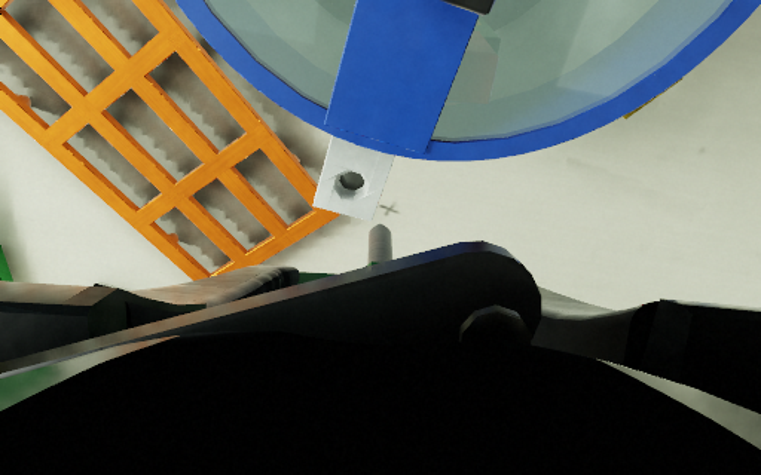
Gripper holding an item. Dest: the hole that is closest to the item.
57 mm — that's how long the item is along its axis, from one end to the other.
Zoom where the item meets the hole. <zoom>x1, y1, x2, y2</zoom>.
<zoom>310, 170, 460, 320</zoom>
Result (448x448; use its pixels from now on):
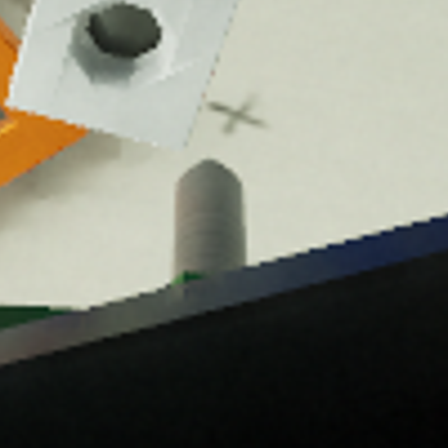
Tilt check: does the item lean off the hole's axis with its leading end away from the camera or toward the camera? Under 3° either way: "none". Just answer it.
Away
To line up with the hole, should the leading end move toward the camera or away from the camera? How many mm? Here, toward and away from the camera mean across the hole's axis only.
5.2 mm toward
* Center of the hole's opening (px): (124, 44)
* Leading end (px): (209, 167)
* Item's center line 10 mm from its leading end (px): (209, 222)
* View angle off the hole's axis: 27.8°
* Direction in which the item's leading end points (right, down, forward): [0.00, -0.48, 0.88]
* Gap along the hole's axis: 13.0 mm
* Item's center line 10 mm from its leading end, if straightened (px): (209, 230)
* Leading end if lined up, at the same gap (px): (117, 113)
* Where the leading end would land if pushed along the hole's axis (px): (209, 96)
